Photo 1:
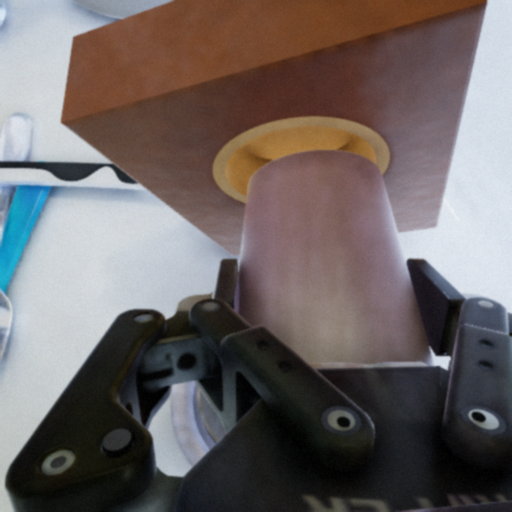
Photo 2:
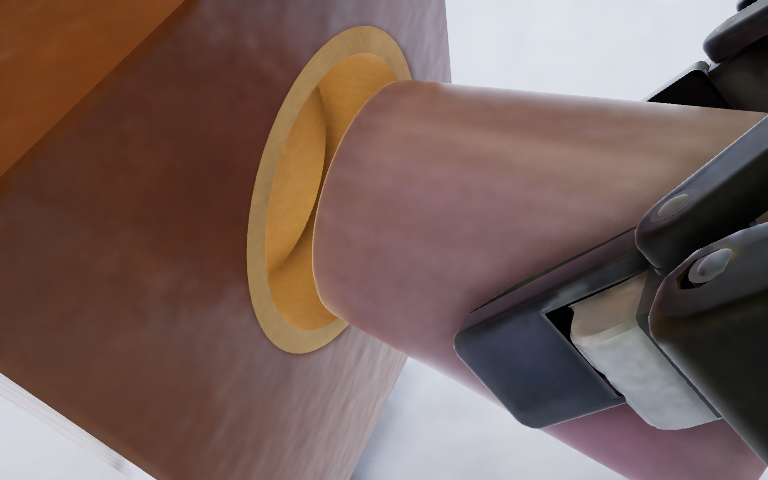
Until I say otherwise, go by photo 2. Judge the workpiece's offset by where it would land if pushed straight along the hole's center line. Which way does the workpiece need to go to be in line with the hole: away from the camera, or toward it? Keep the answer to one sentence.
It needs to go toward the camera.
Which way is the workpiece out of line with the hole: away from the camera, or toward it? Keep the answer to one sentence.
It is out of line away from the camera.
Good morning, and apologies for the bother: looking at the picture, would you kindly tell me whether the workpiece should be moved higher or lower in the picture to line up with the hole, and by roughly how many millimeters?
Lower, by 0.9 mm
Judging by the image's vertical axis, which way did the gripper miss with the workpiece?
Up
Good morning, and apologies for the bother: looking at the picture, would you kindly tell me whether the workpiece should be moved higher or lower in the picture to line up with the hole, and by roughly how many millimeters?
Lower, by 0.9 mm
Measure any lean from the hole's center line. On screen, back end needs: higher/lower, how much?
Higher, 2°
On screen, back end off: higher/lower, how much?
Lower, 2°
